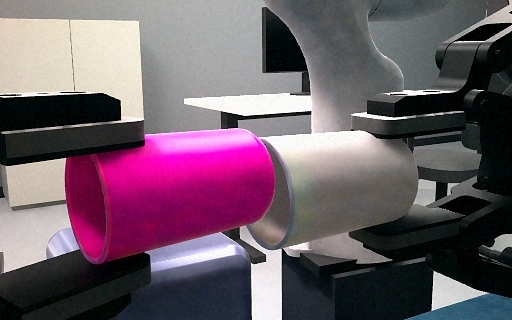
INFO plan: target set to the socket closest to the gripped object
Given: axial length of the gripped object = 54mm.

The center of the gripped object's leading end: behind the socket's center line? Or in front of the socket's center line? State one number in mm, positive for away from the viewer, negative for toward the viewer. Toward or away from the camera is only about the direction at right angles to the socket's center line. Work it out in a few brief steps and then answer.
Leading end at (251, 174), socket at (261, 194)
Gap along the axis ≈ 3.2 mm
Pushed straight in, it lands at (260, 173)
Its miss has a component of 2.2 px toward the viewer
Scale that way ≈ 1.51 px/mm
Offset = 2.2 / 1.51 = 1.5 mm
Answer: -1.5

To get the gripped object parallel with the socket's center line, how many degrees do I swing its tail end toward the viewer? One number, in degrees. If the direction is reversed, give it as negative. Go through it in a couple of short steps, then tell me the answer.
If it were straight, the gripped object would be seen about 62° from end-on
It's seen about 56° from end-on
Its tail end leans 62 - 56 = 6° toward the viewer, so its leading end points away from the viewer
Answer: -6

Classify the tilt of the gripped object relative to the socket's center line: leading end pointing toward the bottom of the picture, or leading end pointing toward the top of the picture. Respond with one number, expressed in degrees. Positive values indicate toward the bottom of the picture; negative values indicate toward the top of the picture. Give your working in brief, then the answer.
Leading end at (251, 174)
50 mm back along its center line: (95, 200)
If it were straight, that would be at (89, 197)
The difference has a component of 4.0 px toward the bottom of the picture
At about 3.78 px/mm, that's 4.0 / 3.78 = 1.1 mm
Its tail end leans asin(1.1 / 50) = 1° that way, so its leading end points toward the top of the picture
Answer: -1
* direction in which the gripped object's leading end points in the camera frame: [0.81, -0.12, 0.57]
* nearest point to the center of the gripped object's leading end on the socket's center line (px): (252, 195)
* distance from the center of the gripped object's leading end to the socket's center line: 6.7 mm
